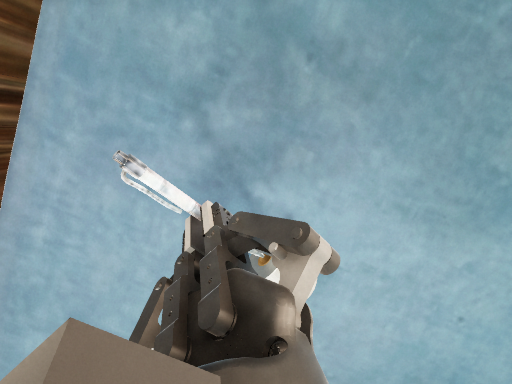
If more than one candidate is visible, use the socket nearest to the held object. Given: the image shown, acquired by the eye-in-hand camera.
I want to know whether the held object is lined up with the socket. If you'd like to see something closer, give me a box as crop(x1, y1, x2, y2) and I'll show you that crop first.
crop(200, 210, 300, 310)
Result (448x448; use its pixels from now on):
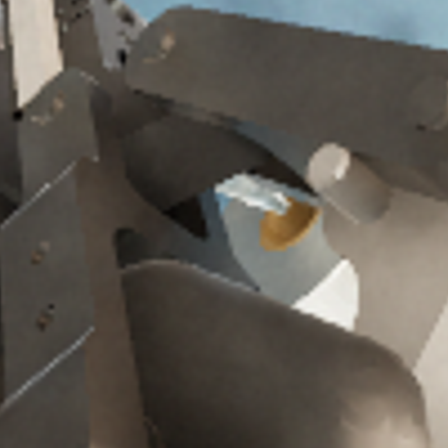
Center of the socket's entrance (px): (292,213)
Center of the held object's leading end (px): (283,207)
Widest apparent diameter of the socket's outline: 73 px
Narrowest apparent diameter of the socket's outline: 39 px
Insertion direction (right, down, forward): [0.67, 0.64, 0.38]
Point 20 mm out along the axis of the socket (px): (222,155)
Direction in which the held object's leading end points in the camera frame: [0.62, 0.55, 0.56]
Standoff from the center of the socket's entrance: 2.4 mm
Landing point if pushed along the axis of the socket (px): (291,214)
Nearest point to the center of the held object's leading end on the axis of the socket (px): (283,206)
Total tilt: 12 degrees
